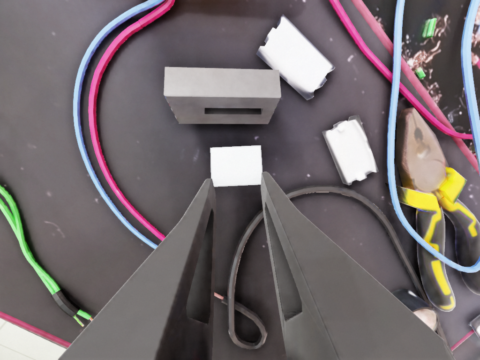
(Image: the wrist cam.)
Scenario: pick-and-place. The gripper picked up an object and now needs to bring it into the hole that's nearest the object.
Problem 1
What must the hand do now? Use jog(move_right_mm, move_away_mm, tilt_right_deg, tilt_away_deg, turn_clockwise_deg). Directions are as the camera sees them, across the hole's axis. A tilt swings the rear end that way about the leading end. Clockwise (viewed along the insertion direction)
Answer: jog(-0.5, -6.8, -1, -2, 5)
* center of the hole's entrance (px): (233, 111)
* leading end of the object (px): (235, 147)
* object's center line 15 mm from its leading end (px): (236, 174)
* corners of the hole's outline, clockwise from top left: (203, 107), (263, 108), (261, 114), (204, 114)
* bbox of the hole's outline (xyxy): [203, 107, 263, 114]
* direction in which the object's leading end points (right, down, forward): [-0.05, -0.99, 0.14]
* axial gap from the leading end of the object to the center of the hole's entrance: 18 mm
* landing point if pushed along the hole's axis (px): (234, 117)
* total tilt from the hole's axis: 2 deg
